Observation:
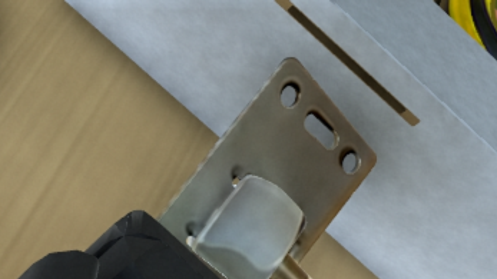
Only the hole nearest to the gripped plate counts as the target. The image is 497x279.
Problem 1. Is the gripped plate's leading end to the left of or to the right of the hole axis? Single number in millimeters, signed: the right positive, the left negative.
4.3
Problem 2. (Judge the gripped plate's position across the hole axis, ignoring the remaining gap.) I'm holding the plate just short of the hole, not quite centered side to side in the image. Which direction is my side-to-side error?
Rightward.
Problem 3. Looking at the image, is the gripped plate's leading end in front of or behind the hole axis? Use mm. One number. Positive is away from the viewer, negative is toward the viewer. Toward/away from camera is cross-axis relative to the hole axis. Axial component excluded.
-2.3
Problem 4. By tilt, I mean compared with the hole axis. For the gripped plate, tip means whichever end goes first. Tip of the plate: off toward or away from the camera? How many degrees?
Toward, 26°
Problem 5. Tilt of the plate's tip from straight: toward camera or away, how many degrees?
Toward, 26°
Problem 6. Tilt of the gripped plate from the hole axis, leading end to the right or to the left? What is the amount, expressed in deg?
3° right
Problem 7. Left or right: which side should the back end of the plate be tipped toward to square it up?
Right
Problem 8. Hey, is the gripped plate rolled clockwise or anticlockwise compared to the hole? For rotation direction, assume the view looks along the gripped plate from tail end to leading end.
Clockwise
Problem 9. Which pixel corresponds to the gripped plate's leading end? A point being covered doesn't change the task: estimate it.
(336, 105)
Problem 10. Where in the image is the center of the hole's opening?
(347, 60)
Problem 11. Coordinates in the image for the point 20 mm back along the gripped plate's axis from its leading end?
(286, 170)
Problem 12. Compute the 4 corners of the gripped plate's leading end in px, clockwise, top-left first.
(289, 52), (293, 53), (381, 154), (376, 153)
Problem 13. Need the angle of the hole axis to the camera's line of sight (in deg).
42
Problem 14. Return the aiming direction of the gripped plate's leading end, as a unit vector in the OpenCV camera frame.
[0.62, -0.79, 0.05]
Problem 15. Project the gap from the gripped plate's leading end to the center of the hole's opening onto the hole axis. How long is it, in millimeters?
17.7 mm
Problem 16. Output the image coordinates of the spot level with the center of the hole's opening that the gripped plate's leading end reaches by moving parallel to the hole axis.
(365, 63)
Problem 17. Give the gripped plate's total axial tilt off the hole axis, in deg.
27
